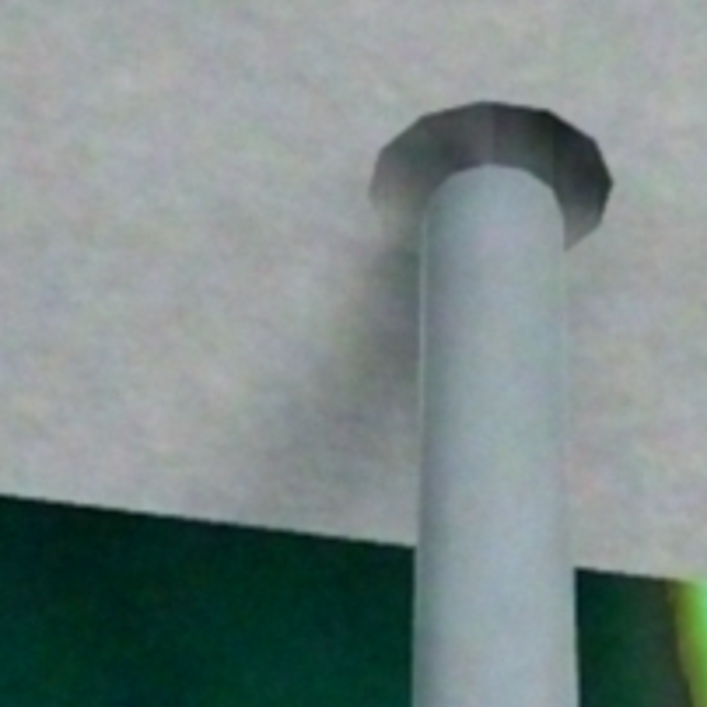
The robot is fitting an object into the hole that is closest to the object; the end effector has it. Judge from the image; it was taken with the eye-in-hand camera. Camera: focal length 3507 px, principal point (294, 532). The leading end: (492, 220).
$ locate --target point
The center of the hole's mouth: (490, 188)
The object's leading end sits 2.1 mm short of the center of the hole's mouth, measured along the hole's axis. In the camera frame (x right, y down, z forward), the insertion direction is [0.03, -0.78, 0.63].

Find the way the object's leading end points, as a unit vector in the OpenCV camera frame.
[0.04, -0.69, 0.73]
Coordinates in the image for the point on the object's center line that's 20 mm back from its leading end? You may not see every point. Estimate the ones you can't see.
(493, 493)
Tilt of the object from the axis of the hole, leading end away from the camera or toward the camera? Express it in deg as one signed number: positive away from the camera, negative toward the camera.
+8
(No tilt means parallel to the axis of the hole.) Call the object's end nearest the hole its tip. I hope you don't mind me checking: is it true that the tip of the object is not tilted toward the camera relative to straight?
Yes
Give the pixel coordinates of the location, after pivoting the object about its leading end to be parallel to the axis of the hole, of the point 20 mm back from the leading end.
(496, 534)
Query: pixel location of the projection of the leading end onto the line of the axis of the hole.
(490, 219)
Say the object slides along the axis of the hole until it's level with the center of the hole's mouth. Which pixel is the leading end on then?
(491, 189)
